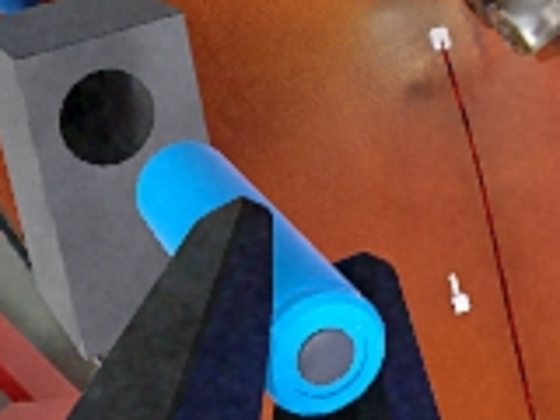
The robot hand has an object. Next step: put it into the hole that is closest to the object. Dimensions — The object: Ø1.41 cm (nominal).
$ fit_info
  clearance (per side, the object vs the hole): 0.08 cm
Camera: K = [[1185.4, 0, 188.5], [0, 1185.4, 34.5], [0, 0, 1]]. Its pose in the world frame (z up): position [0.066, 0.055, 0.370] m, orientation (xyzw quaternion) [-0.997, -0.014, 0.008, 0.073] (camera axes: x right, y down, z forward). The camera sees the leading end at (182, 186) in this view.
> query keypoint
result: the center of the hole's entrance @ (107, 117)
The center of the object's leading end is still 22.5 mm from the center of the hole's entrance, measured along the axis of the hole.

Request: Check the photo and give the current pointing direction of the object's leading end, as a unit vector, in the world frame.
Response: [-0.33, 0.36, -0.87]

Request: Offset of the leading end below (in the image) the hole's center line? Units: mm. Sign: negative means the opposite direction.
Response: 4.9

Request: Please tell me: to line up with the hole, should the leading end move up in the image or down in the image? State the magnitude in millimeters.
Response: up, 4.9 mm

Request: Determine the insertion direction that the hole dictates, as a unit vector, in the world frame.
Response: [-0.38, 0.30, -0.87]

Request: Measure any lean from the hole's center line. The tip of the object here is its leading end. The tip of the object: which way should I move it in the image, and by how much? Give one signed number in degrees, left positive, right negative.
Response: 3°

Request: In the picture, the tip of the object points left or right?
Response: right

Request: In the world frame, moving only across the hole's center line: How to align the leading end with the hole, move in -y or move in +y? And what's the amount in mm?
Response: +y, 4.0 mm

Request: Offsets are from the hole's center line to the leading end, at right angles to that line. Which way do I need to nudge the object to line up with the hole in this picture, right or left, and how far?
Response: Left, 4.0 mm

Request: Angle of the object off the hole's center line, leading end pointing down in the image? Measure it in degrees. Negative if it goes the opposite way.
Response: -3
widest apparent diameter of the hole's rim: 101 px
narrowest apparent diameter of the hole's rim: 92 px
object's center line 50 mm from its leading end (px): (327, 358)
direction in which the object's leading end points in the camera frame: [-0.31, -0.24, 0.92]
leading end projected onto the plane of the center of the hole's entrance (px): (132, 144)
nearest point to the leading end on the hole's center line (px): (156, 156)
